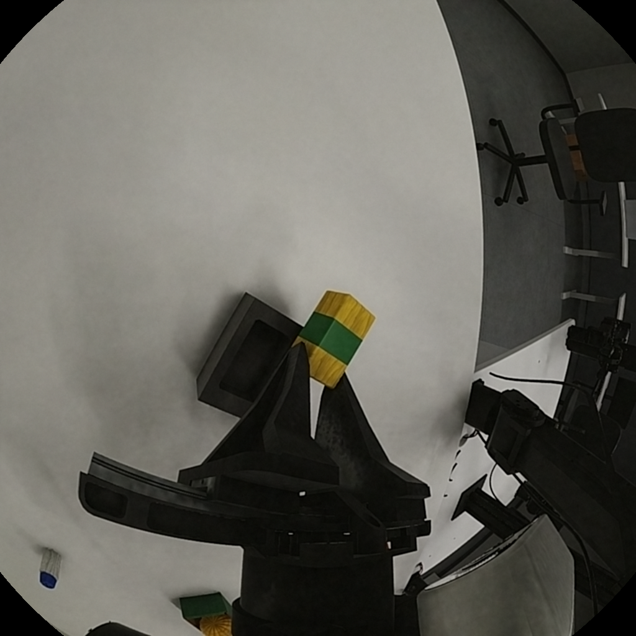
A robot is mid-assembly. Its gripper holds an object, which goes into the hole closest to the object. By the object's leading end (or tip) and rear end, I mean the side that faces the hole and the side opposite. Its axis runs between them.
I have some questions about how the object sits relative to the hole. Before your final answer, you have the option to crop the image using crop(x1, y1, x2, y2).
crop(180, 220, 430, 470)
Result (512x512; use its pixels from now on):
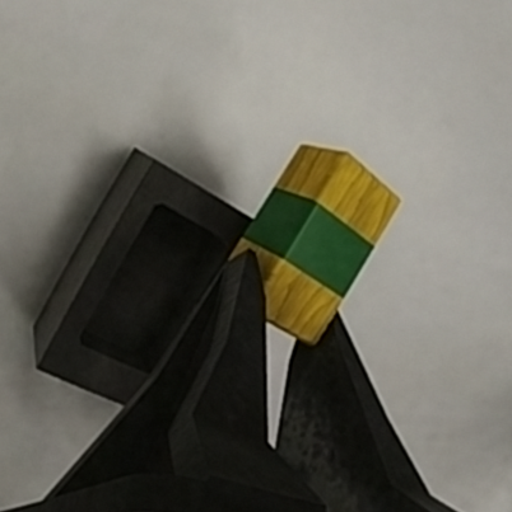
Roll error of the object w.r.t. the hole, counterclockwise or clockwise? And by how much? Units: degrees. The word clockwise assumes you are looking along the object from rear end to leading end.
Clockwise, 3 deg
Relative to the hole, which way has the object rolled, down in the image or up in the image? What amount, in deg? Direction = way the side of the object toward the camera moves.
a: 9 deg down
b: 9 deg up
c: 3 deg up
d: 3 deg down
c
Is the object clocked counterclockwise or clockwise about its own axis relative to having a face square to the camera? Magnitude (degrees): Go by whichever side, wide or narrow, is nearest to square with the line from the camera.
Clockwise, 9 deg
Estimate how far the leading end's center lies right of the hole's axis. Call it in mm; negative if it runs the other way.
36.4
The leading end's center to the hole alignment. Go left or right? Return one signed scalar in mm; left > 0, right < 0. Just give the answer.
36.4
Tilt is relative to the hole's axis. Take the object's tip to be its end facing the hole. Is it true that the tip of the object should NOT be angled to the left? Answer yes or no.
yes
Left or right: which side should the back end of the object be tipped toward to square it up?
Left
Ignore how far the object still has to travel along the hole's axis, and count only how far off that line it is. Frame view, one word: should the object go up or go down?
down
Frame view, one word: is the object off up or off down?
up
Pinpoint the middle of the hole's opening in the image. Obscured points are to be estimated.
(154, 293)
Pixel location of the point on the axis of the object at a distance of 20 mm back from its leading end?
(327, 251)
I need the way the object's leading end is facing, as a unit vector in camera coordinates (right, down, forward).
[-0.50, -0.18, 0.85]
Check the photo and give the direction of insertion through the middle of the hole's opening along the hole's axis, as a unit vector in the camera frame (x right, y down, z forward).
[-0.42, -0.19, 0.89]
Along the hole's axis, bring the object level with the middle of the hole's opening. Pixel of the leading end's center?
(271, 224)
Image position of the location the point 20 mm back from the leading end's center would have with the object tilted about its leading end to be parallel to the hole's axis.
(321, 252)
